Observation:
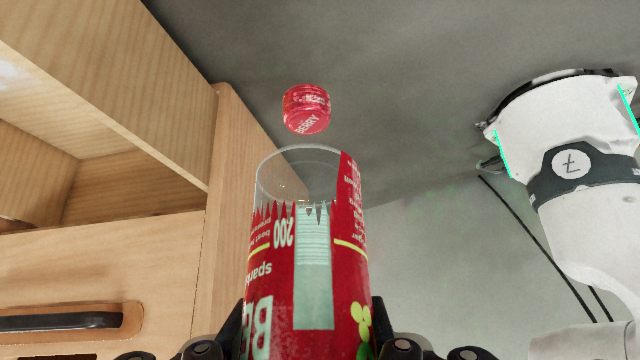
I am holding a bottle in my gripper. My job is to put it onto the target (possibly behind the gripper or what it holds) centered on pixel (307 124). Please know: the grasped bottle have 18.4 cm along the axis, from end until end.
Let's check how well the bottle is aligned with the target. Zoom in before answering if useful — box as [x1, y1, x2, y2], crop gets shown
[140, 50, 450, 360]
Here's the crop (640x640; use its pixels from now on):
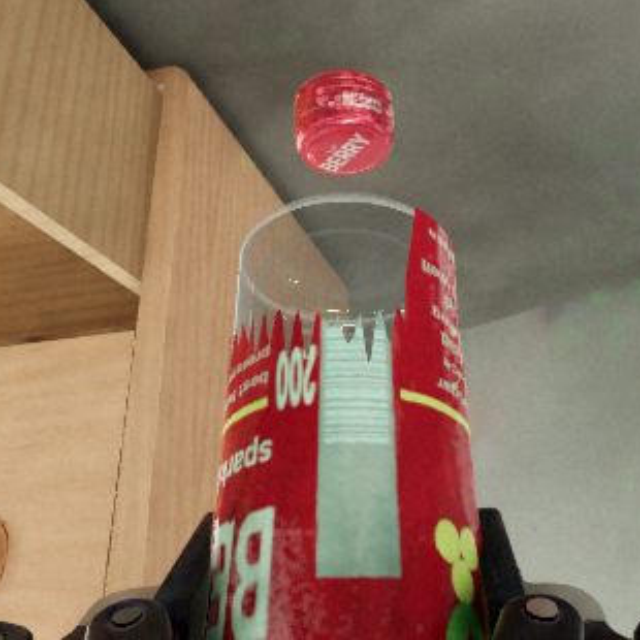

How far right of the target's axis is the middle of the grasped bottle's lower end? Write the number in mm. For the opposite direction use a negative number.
-0.1

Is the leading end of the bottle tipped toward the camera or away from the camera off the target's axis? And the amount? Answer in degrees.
12° away

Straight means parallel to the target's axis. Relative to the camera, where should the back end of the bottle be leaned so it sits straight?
Away from the camera

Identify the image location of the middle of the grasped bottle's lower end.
[346, 254]

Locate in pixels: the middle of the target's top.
[344, 154]

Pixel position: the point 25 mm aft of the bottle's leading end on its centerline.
[346, 337]

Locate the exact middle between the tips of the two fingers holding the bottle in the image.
[353, 546]

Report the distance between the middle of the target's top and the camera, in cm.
20.0 cm

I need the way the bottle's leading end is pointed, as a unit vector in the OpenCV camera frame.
[-0.02, -0.80, 0.60]

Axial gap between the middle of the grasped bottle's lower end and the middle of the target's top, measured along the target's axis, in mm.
32.2 mm

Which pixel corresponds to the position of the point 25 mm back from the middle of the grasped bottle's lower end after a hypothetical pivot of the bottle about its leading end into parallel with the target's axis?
[348, 346]

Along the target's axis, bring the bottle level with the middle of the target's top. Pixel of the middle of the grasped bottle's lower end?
[344, 149]

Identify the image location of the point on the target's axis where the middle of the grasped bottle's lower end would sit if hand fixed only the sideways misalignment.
[346, 258]
